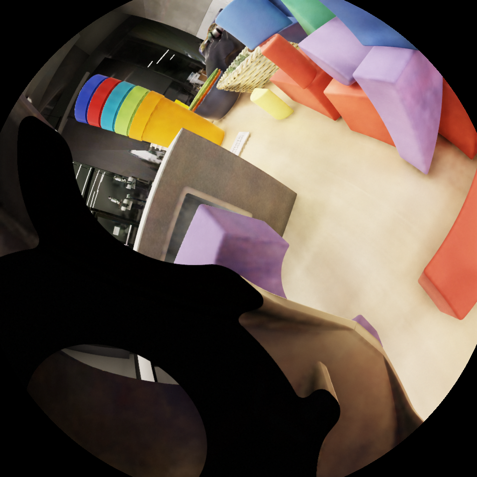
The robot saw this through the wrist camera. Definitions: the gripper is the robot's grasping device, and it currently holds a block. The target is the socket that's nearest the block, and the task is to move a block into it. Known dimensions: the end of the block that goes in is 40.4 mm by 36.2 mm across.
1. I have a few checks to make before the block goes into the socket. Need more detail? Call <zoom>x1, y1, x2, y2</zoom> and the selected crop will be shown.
<zoom>110, 140, 290, 320</zoom>
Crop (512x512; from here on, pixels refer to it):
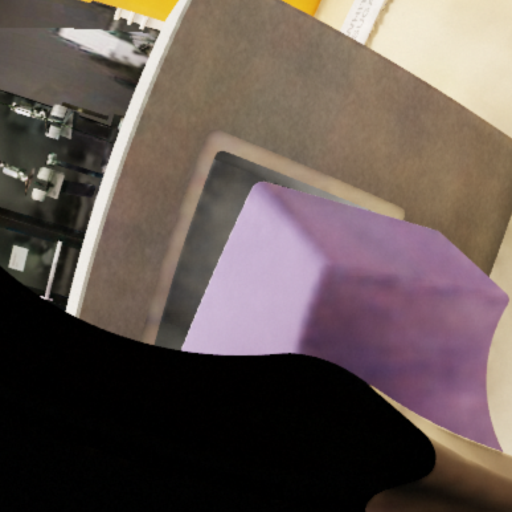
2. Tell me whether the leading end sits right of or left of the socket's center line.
Left
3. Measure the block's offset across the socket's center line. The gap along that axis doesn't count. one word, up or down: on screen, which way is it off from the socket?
up
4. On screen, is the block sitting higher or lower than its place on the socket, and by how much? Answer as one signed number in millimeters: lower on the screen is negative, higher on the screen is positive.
+1.1 mm
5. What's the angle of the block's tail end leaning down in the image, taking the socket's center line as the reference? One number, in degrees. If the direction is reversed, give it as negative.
23.3
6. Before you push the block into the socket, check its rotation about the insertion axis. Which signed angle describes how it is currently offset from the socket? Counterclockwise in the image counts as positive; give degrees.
+3.6°
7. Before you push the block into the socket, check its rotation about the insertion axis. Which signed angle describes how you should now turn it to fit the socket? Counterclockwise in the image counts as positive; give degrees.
-3.6°
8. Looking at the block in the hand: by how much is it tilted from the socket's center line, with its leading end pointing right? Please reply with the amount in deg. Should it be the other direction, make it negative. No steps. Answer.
-3.8
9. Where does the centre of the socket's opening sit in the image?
(273, 294)
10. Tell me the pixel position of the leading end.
(300, 314)
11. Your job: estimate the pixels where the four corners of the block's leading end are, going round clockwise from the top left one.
(253, 175), (439, 227), (329, 397), (156, 405)
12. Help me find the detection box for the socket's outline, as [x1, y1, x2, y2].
[144, 148, 392, 408]
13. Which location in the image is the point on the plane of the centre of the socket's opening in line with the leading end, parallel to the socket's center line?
(267, 289)
